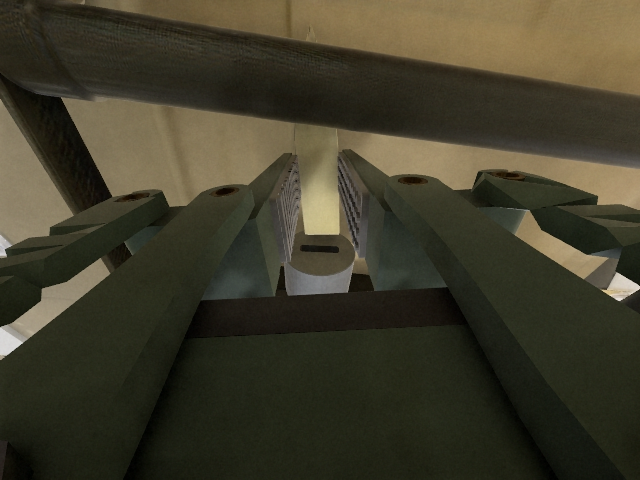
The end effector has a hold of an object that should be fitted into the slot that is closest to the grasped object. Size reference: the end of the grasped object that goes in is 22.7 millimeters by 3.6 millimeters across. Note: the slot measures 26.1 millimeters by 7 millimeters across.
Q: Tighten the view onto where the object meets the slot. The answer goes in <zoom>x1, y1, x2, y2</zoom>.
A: <zoom>220, 90, 420, 290</zoom>
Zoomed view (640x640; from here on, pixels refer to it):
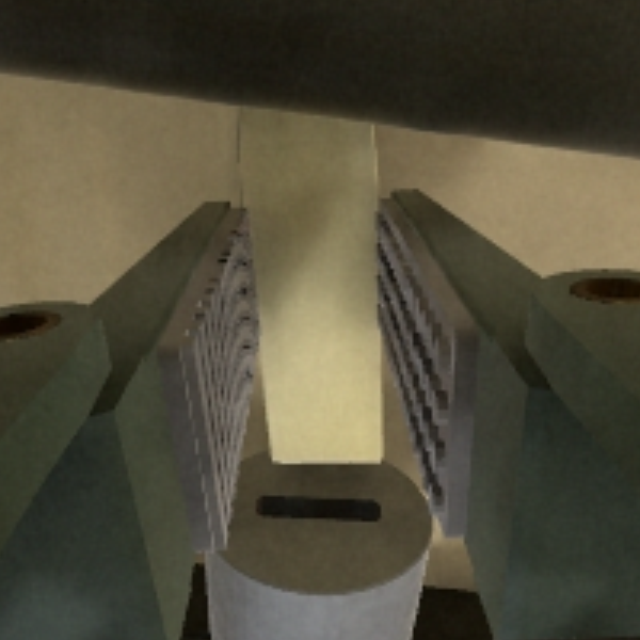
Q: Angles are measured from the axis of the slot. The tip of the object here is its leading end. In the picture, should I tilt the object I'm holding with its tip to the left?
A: Yes
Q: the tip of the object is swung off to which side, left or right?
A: right
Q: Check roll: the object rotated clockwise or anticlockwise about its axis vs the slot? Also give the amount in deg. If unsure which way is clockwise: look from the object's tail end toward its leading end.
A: clockwise, 3.8°
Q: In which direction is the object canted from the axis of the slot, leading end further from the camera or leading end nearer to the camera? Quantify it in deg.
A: nearer, 5.9°
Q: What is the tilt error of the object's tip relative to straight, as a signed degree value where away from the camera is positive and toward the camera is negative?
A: -5.9°
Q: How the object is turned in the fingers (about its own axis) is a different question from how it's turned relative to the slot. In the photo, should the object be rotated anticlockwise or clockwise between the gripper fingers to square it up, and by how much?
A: It should be rotated 5.2° anticlockwise between the fingers.
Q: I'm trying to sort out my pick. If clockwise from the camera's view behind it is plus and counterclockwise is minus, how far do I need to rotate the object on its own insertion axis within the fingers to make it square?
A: -5.2°
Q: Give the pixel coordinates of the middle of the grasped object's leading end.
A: (327, 460)
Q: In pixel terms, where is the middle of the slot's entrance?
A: (318, 508)
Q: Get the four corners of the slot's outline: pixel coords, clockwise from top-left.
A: (258, 495), (379, 500), (381, 522), (255, 516)
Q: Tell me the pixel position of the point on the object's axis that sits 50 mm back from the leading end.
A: (310, 199)
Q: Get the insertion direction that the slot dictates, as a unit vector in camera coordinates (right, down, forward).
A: [-0.05, 0.79, 0.61]
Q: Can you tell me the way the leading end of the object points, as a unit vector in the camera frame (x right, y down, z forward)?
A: [0.06, 0.85, 0.52]
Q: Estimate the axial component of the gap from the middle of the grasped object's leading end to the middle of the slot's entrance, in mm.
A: 10.5 mm
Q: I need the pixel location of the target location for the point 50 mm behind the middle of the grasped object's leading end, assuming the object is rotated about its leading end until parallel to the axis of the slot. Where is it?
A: (346, 206)
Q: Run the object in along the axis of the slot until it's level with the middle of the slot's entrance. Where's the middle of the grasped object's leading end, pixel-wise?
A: (324, 500)
